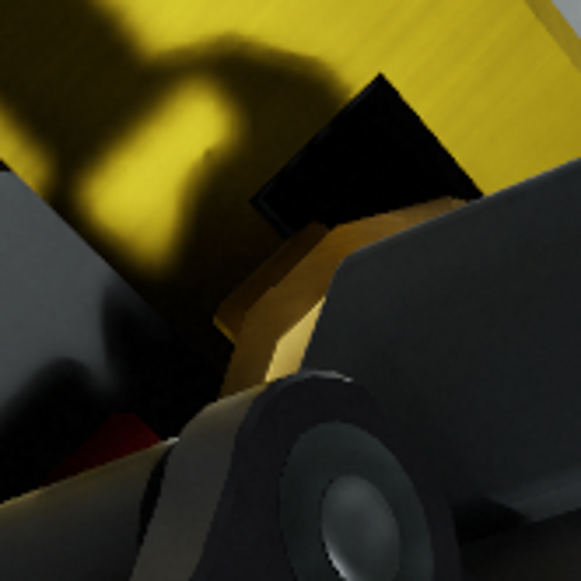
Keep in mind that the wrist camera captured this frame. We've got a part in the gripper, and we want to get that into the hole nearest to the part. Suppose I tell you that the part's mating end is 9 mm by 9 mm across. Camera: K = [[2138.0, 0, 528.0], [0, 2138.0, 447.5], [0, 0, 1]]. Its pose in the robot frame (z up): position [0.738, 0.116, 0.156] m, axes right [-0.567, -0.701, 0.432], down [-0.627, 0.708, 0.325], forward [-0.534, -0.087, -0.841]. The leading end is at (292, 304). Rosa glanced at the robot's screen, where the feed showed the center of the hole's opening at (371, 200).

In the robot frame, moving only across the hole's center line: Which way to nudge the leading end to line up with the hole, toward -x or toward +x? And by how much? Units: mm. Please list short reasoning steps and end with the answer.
Move to the right ≈ 6.0 mm, along [-0.63, -0.78, 0.00]
Move toward the bottom of the picture ≈ -5.9 mm, along [-0.78, 0.63, 0.00]
x: 6.0 × -0.63 + -5.9 × -0.78 = 0.8 mm
So: +x, 0.8 mm
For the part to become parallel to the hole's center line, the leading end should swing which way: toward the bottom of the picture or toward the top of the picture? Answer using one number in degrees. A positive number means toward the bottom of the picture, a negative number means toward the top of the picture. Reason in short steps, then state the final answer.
Leading end at (292, 304)
10 mm back along its center line: (347, 350)
If it were straight, that would be at (349, 348)
The difference has a component of 1.5 px toward the bottom of the picture
At about 15.83 px/mm, that's 1.5 / 15.83 = 0.1 mm
Its back end leans asin(0.1 / 10) = 1° that way, so its leading end points toward the top of the picture
So: 1
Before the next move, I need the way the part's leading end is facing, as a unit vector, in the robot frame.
[0.00, -0.01, -1.00]
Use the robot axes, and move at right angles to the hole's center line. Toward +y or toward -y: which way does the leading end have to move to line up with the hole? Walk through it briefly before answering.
Move to the right ≈ 6.0 mm, along [-0.63, -0.78, 0.00]
Move toward the bottom of the picture ≈ -5.9 mm, along [-0.78, 0.63, 0.00]
y: 6.0 × -0.78 + -5.9 × 0.63 = -8.4 mm
So: -y
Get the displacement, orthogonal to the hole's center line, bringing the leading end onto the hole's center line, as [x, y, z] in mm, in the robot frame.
[0.9, -8.4, 0.0]
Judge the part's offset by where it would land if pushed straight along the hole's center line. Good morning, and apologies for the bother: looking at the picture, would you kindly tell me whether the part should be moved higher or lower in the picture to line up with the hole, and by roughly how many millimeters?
Higher, by 5.9 mm
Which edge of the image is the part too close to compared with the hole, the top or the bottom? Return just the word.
bottom
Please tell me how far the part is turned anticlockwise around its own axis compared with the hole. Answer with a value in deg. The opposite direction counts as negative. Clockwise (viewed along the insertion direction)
-1
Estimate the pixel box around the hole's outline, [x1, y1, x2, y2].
[260, 83, 477, 312]
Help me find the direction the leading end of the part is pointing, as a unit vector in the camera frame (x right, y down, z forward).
[-0.42, -0.33, 0.84]
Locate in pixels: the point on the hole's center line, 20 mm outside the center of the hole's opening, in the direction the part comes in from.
(502, 280)
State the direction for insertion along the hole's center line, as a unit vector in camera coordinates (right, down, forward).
[-0.43, -0.32, 0.84]
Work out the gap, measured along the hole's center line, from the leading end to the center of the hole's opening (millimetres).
1.0 mm
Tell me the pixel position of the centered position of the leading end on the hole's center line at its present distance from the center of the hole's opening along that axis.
(377, 203)
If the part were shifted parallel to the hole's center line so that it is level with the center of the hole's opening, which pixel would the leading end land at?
(287, 300)
